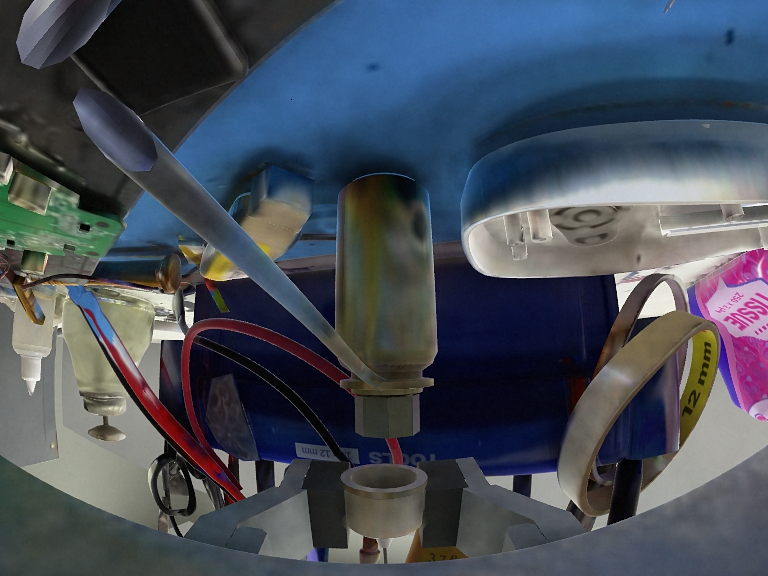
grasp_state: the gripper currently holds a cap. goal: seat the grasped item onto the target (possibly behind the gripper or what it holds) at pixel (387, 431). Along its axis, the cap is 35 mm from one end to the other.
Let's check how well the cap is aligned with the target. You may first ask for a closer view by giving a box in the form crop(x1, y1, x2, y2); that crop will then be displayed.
crop(280, 316, 540, 576)
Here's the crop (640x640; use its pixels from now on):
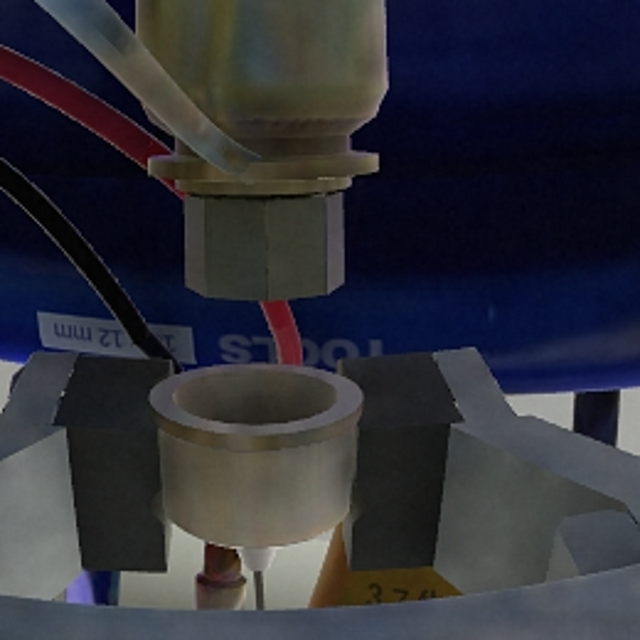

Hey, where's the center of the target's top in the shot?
[265, 285]

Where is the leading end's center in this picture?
[256, 395]

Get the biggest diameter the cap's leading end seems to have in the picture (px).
214 px

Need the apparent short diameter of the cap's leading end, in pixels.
71 px

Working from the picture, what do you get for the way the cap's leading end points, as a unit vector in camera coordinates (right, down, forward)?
[0.00, -0.98, 0.19]

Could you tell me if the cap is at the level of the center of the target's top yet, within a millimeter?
no

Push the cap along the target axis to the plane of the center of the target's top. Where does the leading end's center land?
[253, 279]

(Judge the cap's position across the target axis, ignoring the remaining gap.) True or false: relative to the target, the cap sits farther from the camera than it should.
True

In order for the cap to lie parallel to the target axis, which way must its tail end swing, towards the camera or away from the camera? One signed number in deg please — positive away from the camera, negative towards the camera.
-2

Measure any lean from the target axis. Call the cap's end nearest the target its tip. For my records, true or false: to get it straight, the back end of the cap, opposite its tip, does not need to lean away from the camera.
True

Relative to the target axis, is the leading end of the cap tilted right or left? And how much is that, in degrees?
right, 1°
